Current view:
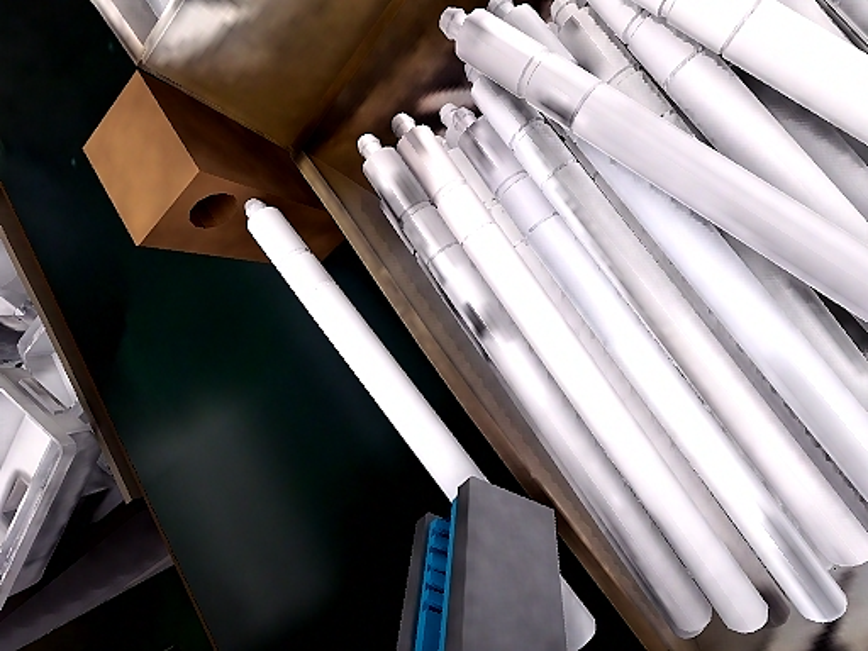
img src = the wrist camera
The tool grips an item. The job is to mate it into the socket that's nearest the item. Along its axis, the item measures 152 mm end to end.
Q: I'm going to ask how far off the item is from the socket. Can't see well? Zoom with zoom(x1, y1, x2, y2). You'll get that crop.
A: zoom(140, 130, 330, 320)
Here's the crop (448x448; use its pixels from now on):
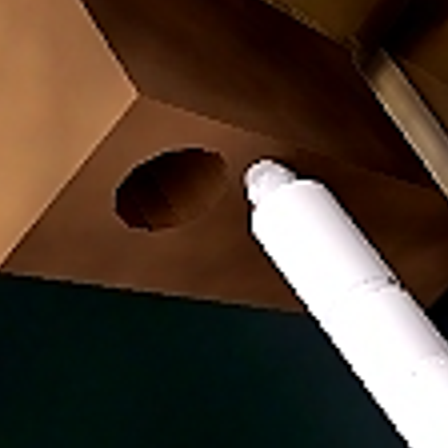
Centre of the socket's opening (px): (174,190)
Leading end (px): (263,175)
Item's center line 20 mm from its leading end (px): (335,270)
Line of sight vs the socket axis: 54 degrees
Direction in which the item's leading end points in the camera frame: [-0.61, -0.72, 0.34]
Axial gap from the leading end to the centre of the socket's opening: 1.8 mm
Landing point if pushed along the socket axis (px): (257,166)
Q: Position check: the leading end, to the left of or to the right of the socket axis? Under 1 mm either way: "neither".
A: Right
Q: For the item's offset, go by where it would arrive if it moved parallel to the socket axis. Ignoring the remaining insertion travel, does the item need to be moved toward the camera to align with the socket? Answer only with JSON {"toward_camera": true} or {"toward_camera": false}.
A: {"toward_camera": true}
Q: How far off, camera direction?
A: 3.5 mm too far from the camera.
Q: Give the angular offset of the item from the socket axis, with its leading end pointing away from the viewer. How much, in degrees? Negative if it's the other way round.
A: +9
